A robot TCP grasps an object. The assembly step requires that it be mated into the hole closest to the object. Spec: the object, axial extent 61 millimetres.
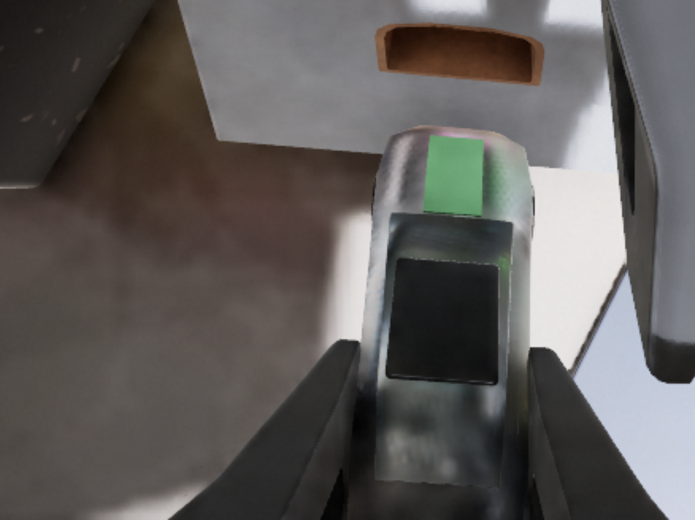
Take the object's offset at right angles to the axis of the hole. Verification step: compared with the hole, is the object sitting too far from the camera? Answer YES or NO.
YES
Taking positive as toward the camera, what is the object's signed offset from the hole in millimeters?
-4.2 mm
